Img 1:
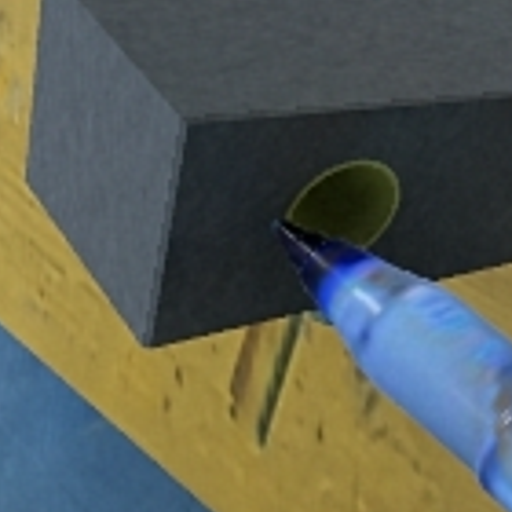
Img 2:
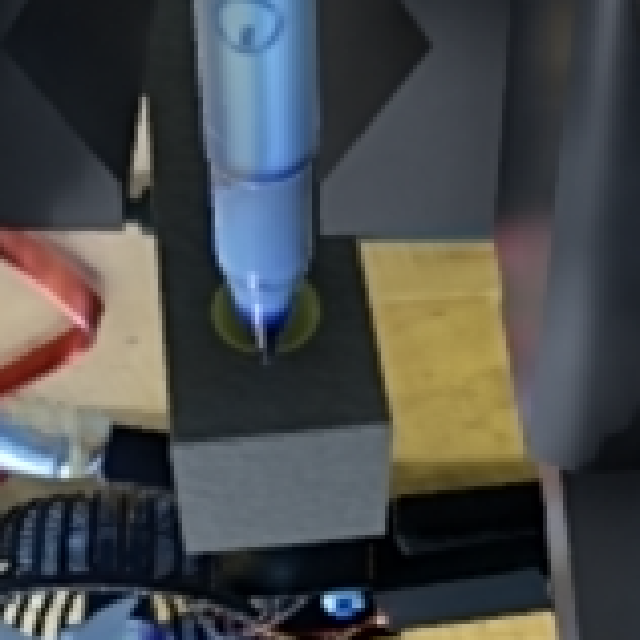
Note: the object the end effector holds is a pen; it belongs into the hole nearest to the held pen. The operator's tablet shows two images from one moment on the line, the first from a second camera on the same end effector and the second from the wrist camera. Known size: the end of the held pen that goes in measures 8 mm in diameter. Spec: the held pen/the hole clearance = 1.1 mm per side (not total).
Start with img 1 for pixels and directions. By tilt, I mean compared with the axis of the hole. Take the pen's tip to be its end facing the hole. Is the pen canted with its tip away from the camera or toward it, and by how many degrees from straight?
Tip toward the camera, 8°

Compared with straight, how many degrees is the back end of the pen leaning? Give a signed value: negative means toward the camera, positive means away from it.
+8°

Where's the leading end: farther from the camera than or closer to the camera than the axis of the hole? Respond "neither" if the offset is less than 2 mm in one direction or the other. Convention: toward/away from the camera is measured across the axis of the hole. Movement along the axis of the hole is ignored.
Closer

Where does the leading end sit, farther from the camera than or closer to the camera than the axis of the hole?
Closer

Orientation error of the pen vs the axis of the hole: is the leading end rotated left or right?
Left

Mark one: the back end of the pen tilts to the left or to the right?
right
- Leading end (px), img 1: (274, 221)
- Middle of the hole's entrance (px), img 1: (343, 214)
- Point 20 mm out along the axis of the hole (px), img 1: (478, 359)
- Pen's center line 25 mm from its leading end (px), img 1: (494, 405)
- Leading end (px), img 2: (267, 361)
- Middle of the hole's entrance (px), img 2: (265, 310)
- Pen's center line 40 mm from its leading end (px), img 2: (259, 42)
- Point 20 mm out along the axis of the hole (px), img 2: (262, 191)
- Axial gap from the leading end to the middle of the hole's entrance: 0.1 mm
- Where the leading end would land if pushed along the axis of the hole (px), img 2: (267, 362)
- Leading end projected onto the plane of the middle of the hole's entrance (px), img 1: (274, 220)
